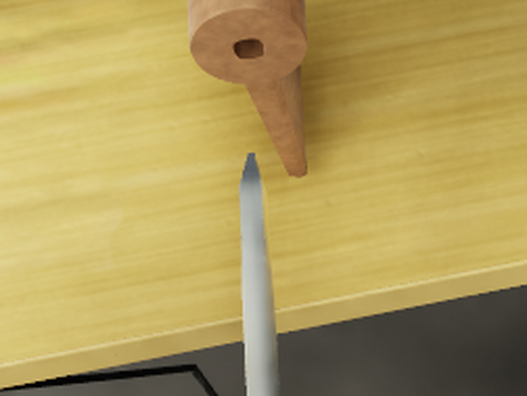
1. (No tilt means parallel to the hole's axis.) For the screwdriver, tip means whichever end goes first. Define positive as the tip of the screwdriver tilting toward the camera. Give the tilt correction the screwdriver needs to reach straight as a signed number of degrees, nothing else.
-7.2

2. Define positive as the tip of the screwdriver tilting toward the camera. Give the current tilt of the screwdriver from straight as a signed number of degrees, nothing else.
7.2
